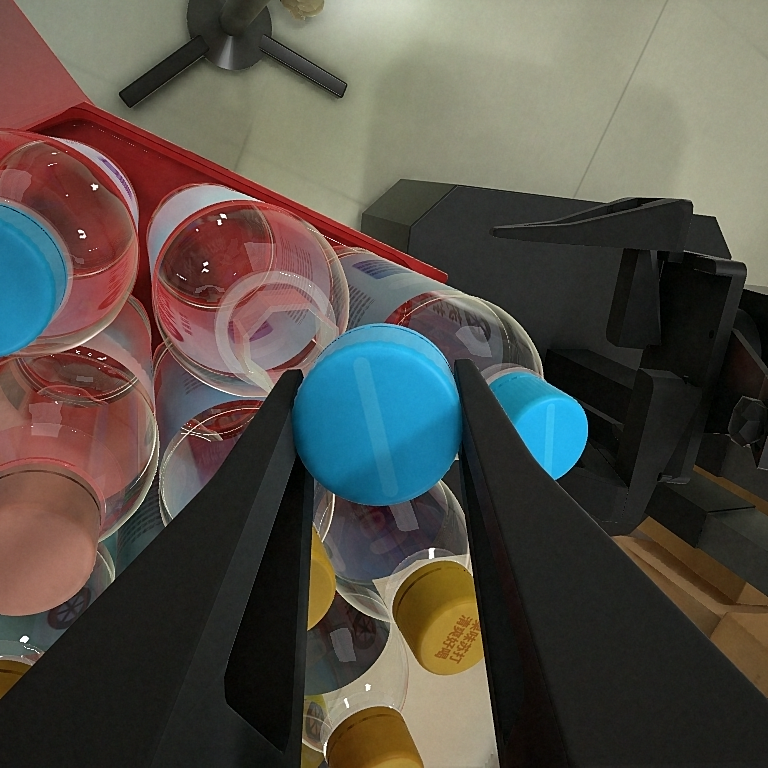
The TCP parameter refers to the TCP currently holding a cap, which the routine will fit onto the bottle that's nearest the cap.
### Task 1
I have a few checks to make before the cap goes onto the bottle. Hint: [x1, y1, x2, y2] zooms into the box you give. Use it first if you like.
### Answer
[170, 150, 540, 520]
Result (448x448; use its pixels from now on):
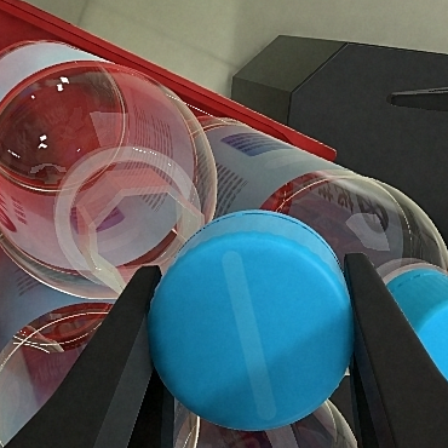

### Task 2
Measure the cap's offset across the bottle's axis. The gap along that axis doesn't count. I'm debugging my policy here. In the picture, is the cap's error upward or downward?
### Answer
Downward

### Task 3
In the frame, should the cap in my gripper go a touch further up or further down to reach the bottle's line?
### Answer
up

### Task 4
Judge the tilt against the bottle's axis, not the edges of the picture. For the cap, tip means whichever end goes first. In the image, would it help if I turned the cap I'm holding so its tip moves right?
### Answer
No

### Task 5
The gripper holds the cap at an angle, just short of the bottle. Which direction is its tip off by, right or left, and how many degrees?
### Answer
Right, 22 degrees

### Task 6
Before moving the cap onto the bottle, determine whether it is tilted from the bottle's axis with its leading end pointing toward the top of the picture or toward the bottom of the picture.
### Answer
down

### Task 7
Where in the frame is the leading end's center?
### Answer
(256, 300)

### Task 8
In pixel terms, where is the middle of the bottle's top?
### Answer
(149, 244)

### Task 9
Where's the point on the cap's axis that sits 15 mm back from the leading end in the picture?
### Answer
(251, 326)

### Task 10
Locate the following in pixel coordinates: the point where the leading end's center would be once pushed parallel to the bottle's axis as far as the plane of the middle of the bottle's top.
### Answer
(202, 246)
